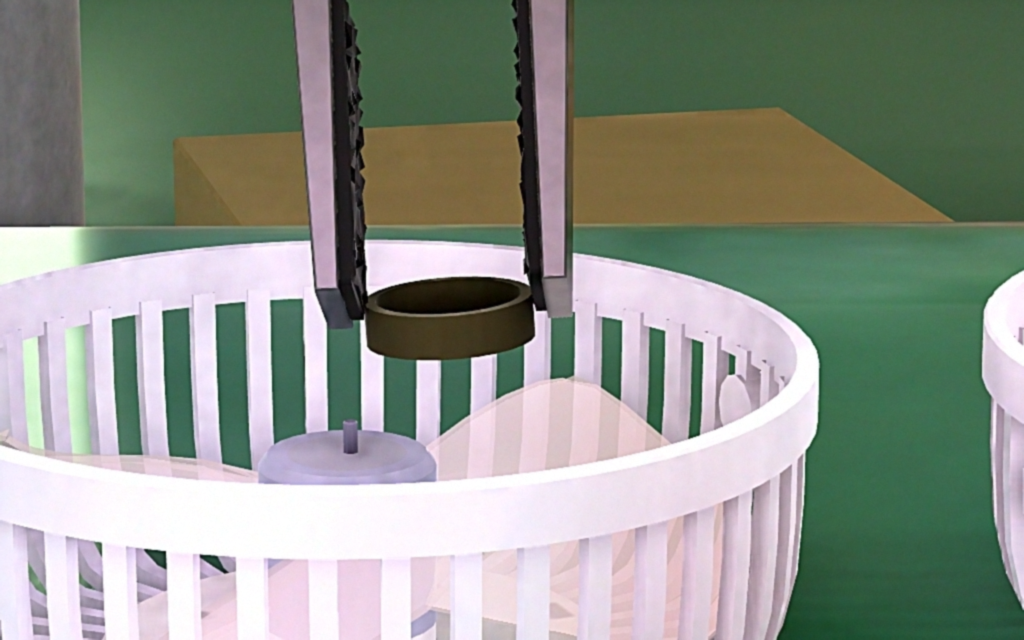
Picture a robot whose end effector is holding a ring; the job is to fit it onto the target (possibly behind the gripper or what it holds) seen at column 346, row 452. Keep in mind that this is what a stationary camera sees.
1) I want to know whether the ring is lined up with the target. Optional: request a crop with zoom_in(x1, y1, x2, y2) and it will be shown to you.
zoom_in(210, 30, 820, 640)
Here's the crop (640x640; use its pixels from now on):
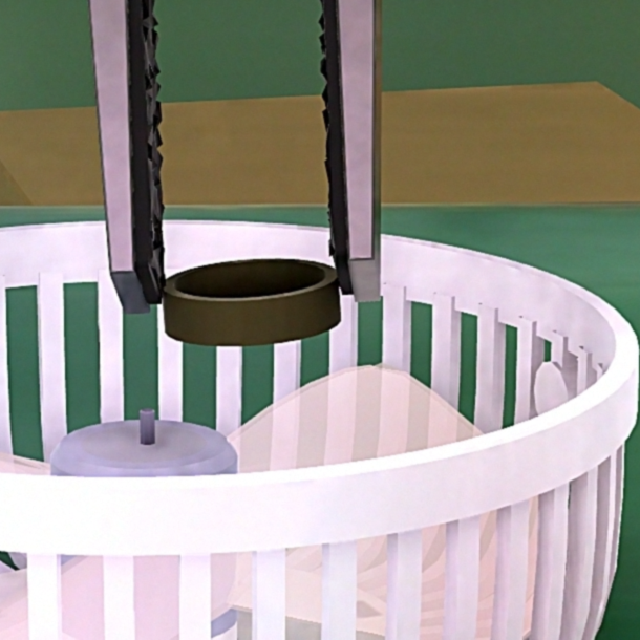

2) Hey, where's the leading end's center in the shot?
(253, 324)

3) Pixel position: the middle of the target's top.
(143, 443)

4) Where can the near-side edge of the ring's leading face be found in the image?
(254, 345)

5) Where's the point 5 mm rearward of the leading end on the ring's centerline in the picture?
(251, 293)

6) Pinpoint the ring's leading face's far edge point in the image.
(251, 303)

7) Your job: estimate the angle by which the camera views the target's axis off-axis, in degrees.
73

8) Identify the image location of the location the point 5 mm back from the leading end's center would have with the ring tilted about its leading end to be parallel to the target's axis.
(252, 294)

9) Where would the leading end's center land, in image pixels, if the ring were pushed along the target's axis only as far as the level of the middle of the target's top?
(253, 446)

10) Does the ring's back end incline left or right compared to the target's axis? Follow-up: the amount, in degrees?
4 deg left

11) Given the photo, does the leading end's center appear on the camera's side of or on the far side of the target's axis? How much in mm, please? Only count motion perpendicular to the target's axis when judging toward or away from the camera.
2 mm to the camera's side

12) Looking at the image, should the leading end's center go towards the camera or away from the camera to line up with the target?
Away

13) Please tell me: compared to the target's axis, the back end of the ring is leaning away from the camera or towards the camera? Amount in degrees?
1 deg away

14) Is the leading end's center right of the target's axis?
Yes
